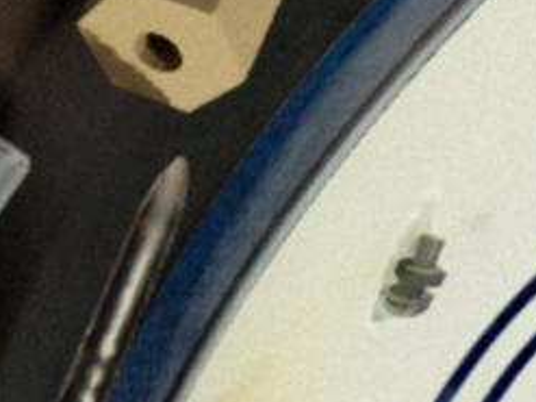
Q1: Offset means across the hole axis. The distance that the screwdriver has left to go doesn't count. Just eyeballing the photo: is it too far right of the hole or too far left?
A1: It's too far right.
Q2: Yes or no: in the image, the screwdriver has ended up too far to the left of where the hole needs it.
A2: No
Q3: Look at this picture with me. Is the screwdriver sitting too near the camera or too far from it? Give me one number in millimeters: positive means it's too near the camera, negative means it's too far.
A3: -8.8 mm
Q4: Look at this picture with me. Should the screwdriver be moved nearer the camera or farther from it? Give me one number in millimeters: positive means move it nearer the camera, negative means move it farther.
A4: +8.8 mm
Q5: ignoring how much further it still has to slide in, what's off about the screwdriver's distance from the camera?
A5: it's too far
